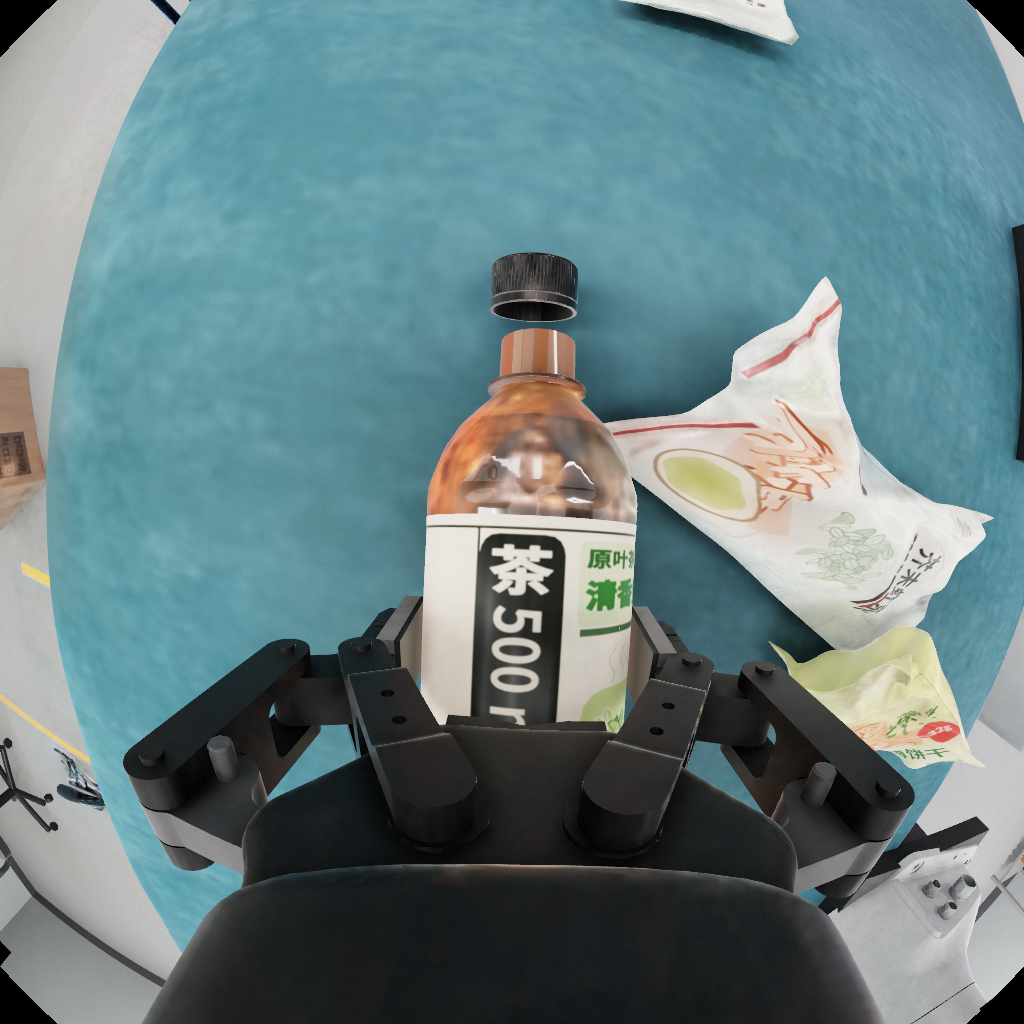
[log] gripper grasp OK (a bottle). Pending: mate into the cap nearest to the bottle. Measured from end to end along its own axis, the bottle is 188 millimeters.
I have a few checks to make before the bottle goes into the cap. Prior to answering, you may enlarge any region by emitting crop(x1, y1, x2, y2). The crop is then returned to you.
crop(320, 200, 740, 620)
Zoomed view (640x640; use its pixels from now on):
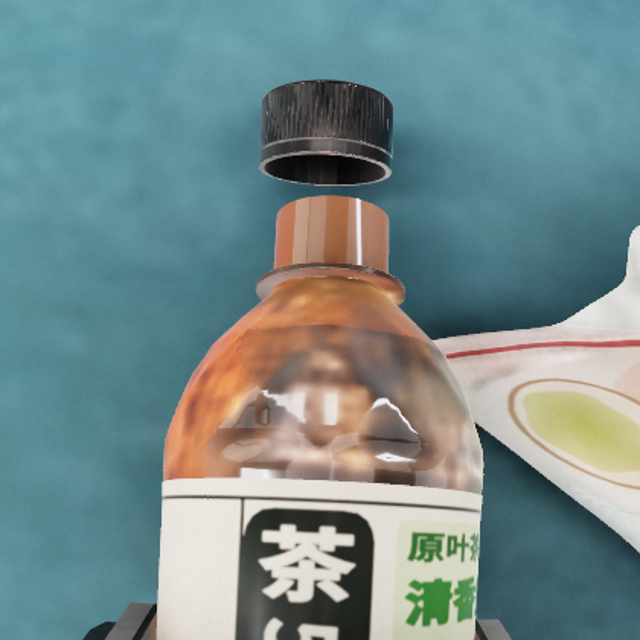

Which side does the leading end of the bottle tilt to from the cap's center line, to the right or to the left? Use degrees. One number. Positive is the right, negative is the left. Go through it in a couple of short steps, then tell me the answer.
Leading end at [332, 220]
50 mm back along its center line: [324, 441]
If it were straight, that would be at [323, 441]
The difference has a component of 1.0 px to the right
At about 4.61 px/mm, that's 1.0 / 4.61 = 0.2 mm
Its tail end leans asin(0.2 / 50) = 0° that way
=> 0

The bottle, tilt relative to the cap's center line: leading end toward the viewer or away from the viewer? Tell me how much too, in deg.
away, 14 degrees

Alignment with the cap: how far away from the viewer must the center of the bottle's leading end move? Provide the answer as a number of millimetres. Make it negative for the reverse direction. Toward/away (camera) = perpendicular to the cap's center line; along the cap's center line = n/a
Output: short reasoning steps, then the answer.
Leading end at [332, 220], cap at [325, 170]
Gap along the axis ≈ 11.4 mm
Pushed straight in, it lands at [334, 171]
Its miss has a component of 0.5 px away from the viewer
Scale that way ≈ 1.09 px/mm
Offset = 0.5 / 1.09 = 0.5 mm
=> -0.5

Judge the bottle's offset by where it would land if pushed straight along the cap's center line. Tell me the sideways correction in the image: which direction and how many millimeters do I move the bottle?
Left, 2.2 mm

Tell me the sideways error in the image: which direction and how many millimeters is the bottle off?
Right, 2.2 mm

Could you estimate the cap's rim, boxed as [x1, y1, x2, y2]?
[264, 154, 386, 184]

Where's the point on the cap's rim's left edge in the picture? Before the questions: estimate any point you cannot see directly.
[263, 168]

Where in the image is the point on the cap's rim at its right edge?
[386, 173]

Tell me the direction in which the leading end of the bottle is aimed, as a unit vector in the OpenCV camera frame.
[0.05, -1.00, 0.07]

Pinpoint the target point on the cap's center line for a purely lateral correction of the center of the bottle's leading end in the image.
[323, 219]
